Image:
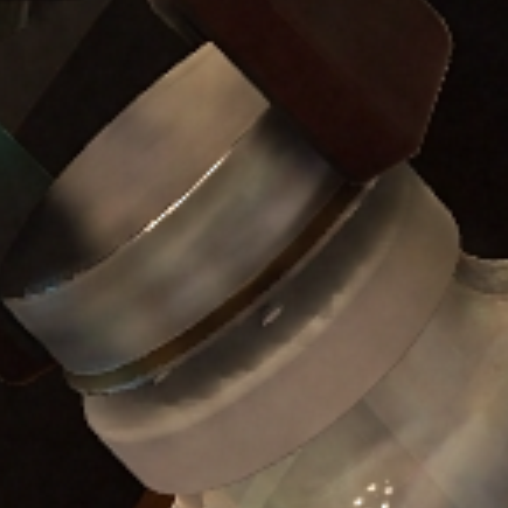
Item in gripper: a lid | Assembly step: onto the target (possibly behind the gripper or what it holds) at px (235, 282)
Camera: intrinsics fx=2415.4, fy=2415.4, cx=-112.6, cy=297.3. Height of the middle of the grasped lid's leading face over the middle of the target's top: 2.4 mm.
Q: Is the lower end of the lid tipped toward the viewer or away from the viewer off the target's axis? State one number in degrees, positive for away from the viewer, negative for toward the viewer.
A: -4
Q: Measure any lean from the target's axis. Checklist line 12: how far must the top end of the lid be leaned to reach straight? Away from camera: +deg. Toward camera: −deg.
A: -4°
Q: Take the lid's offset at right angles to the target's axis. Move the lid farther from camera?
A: No
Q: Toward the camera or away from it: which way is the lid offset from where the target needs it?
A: Away
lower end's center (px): [234, 238]
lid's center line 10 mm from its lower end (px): [167, 166]
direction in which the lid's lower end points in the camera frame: [0.69, 0.70, 0.21]
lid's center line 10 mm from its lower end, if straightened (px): [171, 166]
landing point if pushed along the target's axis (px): [249, 254]
